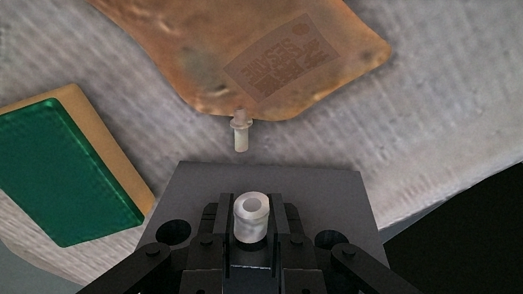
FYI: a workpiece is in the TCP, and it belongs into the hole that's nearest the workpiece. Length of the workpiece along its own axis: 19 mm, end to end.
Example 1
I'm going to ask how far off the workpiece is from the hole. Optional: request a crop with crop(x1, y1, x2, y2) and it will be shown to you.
crop(200, 180, 310, 290)
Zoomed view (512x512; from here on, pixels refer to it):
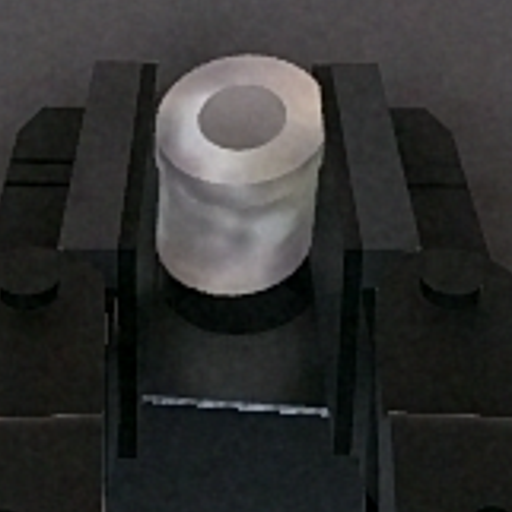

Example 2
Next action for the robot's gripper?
Tilt the workpiece's back end 3.0° to the left, pivoting on its leading end. Move the workpiece 1.1 mm to the right and 3.8 mm further from the camera. Then guide it straight in.

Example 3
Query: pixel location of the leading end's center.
(230, 242)

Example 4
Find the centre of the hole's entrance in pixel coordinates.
(240, 268)

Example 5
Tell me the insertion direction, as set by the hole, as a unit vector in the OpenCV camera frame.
[-0.02, 0.85, 0.53]

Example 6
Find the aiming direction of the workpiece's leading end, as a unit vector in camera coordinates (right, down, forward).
[-0.07, 0.83, 0.55]

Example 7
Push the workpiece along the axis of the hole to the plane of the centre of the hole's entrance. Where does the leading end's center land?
(230, 294)
